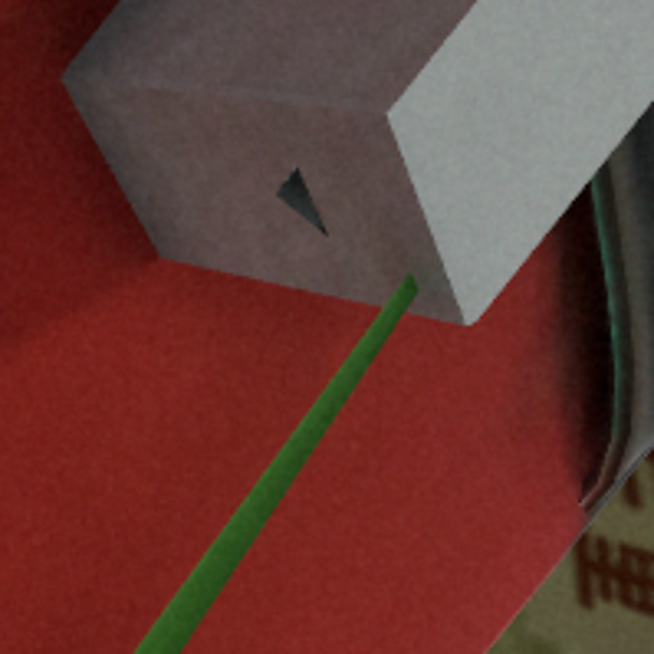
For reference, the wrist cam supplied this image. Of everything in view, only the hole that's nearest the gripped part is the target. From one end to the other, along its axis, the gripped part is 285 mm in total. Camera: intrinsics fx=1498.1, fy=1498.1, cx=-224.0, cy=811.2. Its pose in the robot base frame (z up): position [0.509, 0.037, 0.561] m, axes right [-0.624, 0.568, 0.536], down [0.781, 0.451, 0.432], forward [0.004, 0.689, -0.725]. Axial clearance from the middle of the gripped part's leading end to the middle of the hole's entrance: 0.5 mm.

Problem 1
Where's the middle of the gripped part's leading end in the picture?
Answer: (411, 280)
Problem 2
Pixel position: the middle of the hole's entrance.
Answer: (293, 197)
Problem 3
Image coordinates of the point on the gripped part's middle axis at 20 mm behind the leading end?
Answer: (236, 531)
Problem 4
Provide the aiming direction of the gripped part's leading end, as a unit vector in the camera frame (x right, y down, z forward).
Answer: [0.58, -0.81, 0.06]
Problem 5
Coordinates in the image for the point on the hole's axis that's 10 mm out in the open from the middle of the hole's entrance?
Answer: (197, 318)
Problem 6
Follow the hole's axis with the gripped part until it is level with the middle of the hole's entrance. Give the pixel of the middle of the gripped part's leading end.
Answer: (416, 275)
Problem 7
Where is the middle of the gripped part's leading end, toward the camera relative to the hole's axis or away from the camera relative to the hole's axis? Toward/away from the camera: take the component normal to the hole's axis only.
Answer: Toward
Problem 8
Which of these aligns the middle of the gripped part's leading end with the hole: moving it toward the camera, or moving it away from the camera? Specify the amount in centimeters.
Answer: Away, 0.14 cm
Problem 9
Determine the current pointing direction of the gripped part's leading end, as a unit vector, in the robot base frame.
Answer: [-1.00, 0.00, -0.08]
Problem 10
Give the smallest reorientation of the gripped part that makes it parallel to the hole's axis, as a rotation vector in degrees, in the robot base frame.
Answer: [0, 5, 0]
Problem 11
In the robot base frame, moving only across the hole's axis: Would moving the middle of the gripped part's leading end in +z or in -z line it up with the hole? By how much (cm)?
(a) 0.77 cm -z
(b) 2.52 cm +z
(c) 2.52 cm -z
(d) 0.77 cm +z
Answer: a
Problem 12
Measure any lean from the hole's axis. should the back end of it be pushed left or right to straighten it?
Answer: left
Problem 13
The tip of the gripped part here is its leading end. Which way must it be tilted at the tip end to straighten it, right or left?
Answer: right
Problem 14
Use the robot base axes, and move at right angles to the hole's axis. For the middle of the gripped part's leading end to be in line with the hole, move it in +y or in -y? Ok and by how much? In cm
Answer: -y, 0.53 cm
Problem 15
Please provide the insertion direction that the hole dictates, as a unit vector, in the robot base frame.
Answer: [-1.00, 0.00, 0.00]
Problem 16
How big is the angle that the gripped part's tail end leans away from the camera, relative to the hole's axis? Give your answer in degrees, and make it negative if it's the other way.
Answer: -3
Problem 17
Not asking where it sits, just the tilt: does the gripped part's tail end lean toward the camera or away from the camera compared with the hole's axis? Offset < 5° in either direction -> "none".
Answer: none
